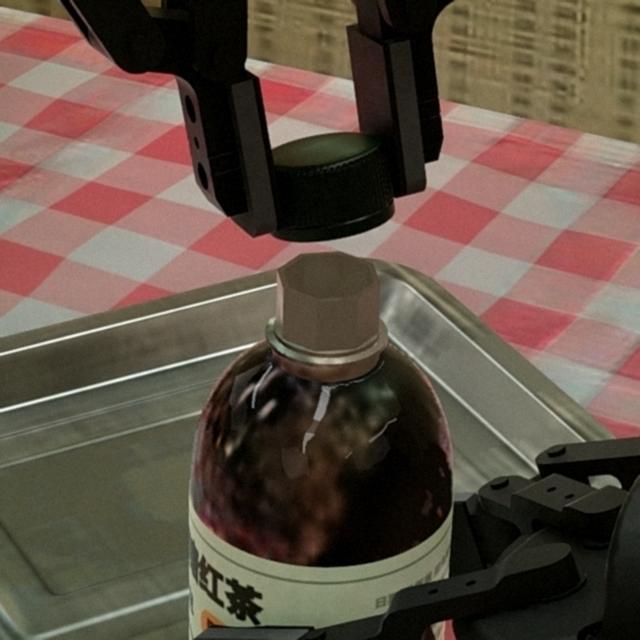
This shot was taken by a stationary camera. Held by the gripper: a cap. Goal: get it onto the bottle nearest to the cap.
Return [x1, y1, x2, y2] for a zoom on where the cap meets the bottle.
[230, 120, 450, 340]
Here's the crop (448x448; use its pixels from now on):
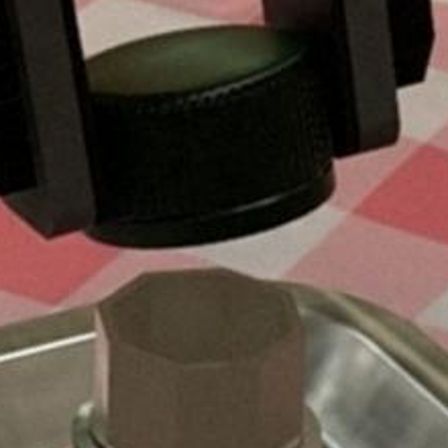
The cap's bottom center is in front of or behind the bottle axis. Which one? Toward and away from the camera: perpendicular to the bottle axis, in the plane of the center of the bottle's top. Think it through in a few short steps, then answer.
Bottom at (207, 206), bottle at (200, 317)
Gap along the axis ≈ 12.4 mm
Pushed straight on, it lands at (205, 301)
Its miss has a component of 15.7 px away from the viewer
Scale that way ≈ 4.31 px/mm
Offset = 15.7 / 4.31 = 3.6 mm
Answer: Behind
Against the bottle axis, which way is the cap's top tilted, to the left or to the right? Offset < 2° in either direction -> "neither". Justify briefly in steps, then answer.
Bottom at (207, 206)
10 mm back along its center line: (193, 122)
If it were straight, that would be at (209, 127)
The difference has a component of 16.7 px to the left
At about 8.9 px/mm, that's 16.7 / 8.9 = 1.9 mm
Its top leans asin(1.9 / 10) = 11° that way, so its bottom points to the right
Answer: Left
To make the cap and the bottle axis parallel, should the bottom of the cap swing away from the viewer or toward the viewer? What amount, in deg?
Away, 11°
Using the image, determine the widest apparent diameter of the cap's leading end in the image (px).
261 px
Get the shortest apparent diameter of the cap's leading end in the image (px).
77 px
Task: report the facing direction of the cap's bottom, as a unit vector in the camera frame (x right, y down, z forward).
[0.16, 0.93, 0.33]
